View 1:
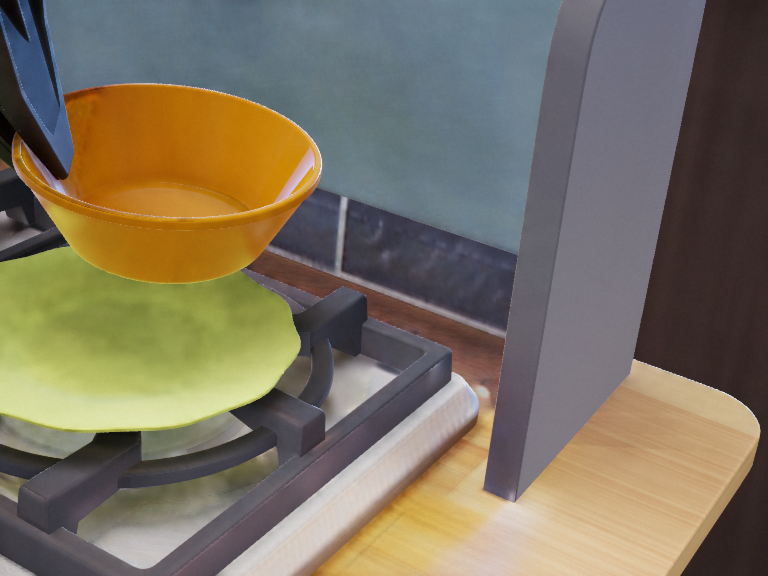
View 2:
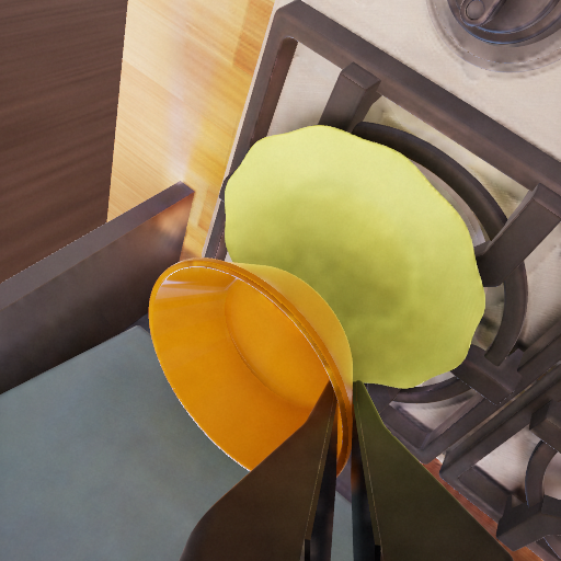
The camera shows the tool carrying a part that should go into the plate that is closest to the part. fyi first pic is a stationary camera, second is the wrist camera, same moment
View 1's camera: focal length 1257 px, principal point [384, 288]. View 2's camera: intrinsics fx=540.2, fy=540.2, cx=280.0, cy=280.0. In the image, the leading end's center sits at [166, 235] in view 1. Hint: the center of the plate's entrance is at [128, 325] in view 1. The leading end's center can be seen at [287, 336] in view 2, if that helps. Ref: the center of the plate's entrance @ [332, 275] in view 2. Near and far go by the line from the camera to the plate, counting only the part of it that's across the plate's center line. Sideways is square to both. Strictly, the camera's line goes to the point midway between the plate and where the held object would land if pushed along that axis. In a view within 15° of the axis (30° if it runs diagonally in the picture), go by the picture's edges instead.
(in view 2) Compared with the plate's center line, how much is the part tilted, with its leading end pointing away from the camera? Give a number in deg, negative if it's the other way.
0

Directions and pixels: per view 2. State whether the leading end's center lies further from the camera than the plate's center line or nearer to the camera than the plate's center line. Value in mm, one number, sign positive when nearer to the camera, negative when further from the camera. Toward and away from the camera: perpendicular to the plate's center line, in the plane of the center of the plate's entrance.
-16

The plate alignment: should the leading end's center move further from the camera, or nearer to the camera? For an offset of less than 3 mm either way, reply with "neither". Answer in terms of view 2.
nearer

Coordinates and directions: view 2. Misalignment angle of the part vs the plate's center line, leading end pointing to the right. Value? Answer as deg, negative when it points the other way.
4

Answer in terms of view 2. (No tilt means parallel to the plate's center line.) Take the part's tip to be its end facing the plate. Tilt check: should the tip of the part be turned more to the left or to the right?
left

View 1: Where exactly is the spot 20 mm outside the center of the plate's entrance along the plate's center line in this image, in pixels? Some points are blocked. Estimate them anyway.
[127, 258]

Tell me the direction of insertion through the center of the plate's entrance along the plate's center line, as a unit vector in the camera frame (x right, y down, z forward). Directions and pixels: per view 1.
[-0.08, 0.88, 0.47]

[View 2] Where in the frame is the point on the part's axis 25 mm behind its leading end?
[239, 377]

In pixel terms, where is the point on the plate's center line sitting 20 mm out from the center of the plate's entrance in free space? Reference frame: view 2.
[301, 305]

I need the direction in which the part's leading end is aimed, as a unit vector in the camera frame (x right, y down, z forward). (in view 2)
[0.60, -0.44, 0.67]

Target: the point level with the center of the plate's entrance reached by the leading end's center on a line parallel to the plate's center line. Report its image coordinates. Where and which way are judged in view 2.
[318, 305]

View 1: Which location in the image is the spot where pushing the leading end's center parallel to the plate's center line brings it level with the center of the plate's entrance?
[166, 302]

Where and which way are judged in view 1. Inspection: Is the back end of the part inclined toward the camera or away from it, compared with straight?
The back end is inclined 3° toward the camera.

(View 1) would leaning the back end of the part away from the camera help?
yes
